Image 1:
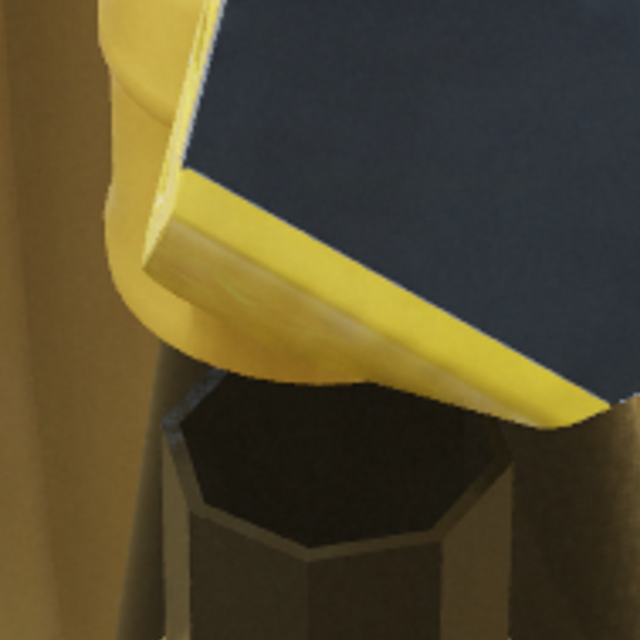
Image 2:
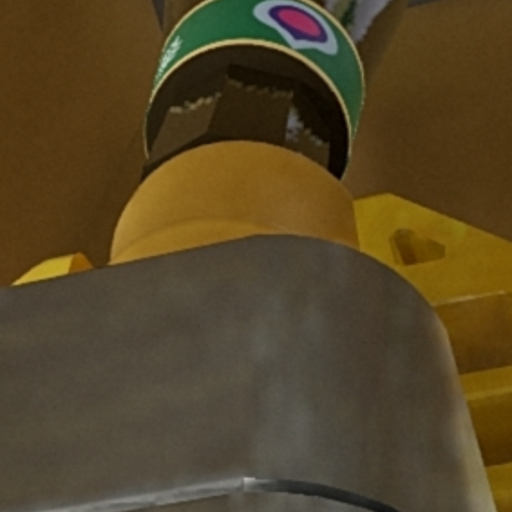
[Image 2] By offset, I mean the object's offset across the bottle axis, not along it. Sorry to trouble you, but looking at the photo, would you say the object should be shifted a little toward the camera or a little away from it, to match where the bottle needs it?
away
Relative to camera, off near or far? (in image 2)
Near
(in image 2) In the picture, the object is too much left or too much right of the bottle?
Too much right
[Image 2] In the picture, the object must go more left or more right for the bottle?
More left
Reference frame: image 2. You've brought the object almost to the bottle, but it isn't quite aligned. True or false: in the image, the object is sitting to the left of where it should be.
False
